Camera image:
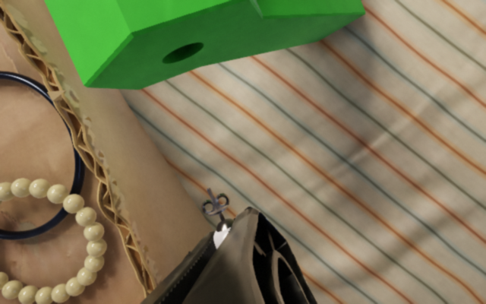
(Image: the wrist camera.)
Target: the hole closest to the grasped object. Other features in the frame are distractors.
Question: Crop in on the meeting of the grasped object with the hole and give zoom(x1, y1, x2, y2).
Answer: zoom(0, 24, 280, 304)
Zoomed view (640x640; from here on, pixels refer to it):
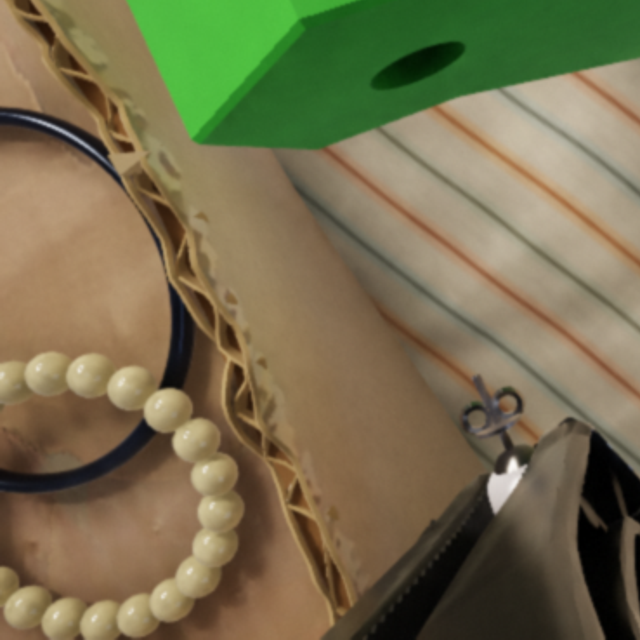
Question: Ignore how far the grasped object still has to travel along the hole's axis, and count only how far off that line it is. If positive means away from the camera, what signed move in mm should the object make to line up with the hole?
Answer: -4 mm
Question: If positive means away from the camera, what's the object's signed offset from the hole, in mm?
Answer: +4 mm
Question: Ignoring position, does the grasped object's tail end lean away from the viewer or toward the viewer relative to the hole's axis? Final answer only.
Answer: Away
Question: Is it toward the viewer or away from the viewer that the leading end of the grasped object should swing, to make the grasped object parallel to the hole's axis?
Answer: Away
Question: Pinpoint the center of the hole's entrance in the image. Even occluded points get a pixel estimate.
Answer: (418, 66)
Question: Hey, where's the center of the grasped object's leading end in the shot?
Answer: (474, 374)
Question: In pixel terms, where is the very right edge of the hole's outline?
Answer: (466, 46)
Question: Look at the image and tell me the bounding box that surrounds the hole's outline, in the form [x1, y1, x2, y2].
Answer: [370, 41, 465, 89]
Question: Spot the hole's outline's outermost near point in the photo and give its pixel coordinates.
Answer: (414, 51)
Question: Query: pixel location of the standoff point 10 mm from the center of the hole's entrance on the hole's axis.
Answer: (465, 172)
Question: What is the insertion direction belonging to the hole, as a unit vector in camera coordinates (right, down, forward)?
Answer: [-0.40, -0.91, -0.06]
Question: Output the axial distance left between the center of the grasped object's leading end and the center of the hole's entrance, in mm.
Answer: 27 mm
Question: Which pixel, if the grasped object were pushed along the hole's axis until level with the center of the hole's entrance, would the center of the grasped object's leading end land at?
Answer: (354, 106)
